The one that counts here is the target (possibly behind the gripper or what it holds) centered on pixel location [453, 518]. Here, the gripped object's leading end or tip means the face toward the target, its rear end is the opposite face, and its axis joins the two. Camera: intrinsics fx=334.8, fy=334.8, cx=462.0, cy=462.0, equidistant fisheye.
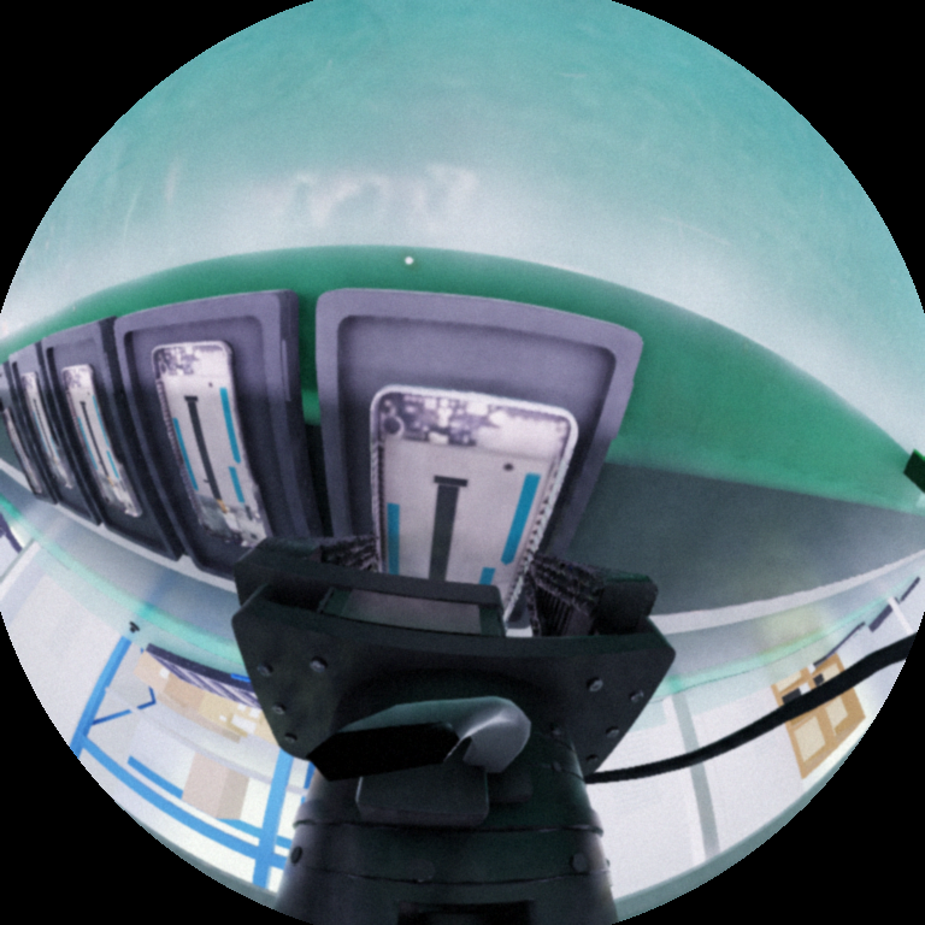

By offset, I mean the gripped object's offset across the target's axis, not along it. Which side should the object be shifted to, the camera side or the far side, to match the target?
The far side, 12.5 mm.
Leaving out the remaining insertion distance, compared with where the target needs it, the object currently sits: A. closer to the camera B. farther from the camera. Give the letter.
A
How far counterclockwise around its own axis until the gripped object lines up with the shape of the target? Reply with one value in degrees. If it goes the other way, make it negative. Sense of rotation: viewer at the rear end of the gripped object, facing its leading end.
1
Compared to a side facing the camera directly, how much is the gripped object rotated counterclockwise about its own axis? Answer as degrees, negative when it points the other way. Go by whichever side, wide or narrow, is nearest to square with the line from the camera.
-3
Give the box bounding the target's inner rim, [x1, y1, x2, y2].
[335, 312, 620, 623]
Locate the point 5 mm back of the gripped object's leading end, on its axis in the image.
(452, 559)
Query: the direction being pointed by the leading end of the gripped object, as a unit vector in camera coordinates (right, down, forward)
[0.04, -0.53, 0.85]
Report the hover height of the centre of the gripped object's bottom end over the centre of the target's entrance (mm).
39.2 mm
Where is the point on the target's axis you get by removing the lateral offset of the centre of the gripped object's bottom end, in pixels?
(450, 567)
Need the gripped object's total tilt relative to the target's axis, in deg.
1 deg
